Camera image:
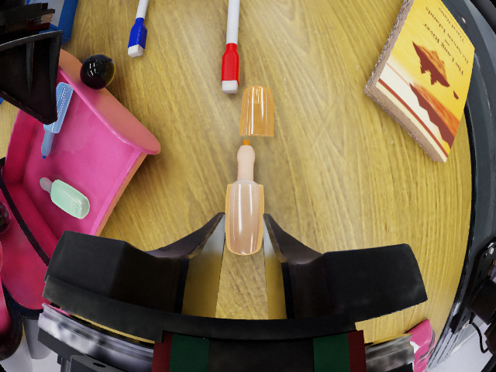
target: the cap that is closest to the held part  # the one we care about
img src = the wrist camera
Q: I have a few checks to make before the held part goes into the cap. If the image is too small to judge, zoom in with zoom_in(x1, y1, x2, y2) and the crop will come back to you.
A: zoom_in(190, 100, 290, 200)
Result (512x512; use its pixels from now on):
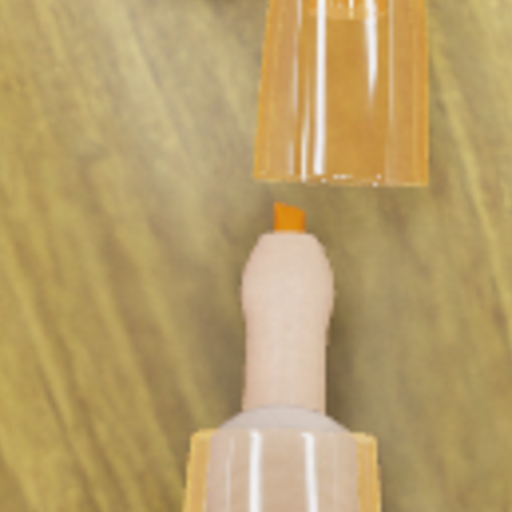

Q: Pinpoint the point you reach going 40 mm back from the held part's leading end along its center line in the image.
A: (282, 484)

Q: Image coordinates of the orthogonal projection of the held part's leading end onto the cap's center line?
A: (338, 205)

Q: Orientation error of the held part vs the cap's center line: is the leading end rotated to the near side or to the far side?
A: Far side

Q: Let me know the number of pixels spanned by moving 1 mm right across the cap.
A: 7.0

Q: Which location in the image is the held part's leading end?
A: (289, 203)

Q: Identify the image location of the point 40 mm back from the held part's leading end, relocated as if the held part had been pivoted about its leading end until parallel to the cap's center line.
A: (279, 477)

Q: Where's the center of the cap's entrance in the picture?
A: (339, 181)

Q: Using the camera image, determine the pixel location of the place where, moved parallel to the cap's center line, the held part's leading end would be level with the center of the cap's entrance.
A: (290, 179)

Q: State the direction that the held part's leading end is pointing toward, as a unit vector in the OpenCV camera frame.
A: [0.02, -0.99, 0.11]
